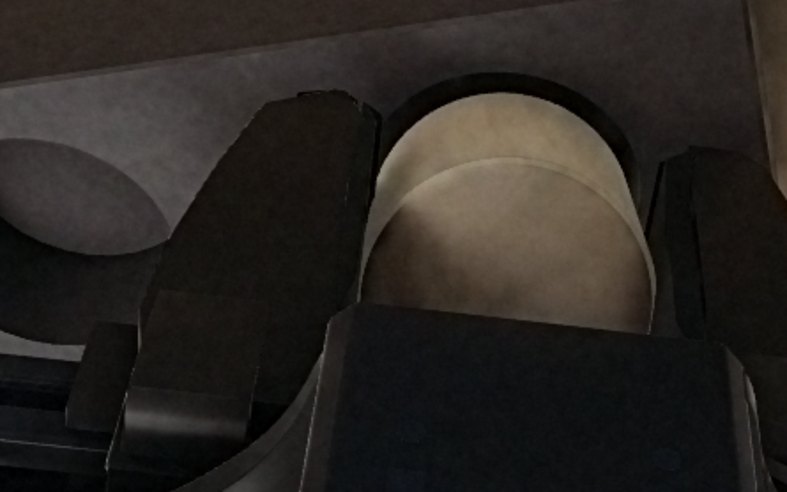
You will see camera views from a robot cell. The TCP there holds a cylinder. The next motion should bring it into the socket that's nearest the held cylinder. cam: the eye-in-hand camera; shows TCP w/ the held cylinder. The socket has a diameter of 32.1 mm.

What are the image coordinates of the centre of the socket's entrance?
(502, 188)
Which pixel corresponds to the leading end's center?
(501, 219)
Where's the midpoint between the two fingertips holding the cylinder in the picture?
(507, 207)
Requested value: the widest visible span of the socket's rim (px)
276
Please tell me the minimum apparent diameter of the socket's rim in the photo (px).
220
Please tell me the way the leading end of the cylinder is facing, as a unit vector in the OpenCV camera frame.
[-0.05, -0.27, 0.96]
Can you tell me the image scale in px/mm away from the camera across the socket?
6.9
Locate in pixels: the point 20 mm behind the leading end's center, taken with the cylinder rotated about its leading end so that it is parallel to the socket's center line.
(488, 338)
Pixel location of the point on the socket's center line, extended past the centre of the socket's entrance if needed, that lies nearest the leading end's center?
(498, 231)
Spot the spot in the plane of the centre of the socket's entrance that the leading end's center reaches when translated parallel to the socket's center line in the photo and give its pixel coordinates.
(505, 176)
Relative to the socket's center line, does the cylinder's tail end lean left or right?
Right
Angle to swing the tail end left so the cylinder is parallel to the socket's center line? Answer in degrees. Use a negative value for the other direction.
3
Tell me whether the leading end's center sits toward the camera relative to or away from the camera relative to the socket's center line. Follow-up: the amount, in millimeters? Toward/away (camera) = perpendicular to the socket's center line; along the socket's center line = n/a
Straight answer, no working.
2 mm toward
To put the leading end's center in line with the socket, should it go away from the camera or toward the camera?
Away
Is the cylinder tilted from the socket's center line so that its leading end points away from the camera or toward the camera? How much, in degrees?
22° away
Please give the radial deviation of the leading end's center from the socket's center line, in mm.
2
